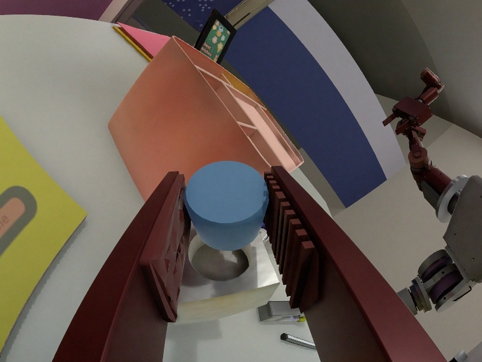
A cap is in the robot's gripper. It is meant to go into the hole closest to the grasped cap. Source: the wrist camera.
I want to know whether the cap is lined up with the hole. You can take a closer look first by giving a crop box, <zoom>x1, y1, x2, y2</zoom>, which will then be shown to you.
<zoom>150, 140, 310, 300</zoom>
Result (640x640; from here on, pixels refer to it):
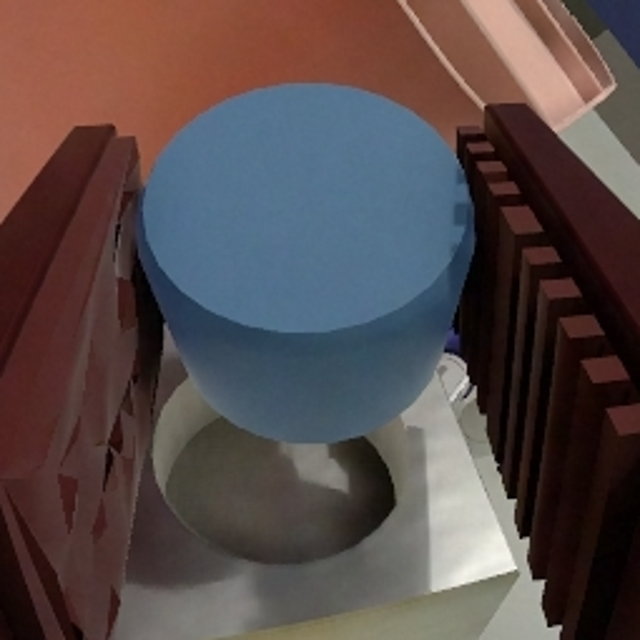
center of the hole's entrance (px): (281, 446)
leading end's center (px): (311, 332)
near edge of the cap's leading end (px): (309, 451)
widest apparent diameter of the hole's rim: 257 px
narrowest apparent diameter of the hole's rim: 218 px
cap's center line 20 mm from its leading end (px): (305, 200)
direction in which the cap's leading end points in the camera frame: [-0.02, 0.68, 0.73]
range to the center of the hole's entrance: 9.5 cm
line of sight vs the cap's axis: 32°

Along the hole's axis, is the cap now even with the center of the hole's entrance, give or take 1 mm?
no
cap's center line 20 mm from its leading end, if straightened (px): (322, 181)
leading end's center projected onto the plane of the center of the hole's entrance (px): (306, 412)

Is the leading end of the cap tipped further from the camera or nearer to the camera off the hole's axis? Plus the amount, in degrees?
further, 6°

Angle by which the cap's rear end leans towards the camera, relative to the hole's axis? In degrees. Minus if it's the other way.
6

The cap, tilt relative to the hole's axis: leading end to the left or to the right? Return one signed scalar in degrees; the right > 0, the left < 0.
4

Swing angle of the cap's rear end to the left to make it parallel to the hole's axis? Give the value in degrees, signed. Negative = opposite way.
-4

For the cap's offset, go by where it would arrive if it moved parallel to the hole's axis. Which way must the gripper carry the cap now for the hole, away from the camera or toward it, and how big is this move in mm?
Toward the camera, 4.6 mm.

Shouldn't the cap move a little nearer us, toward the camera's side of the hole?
Yes
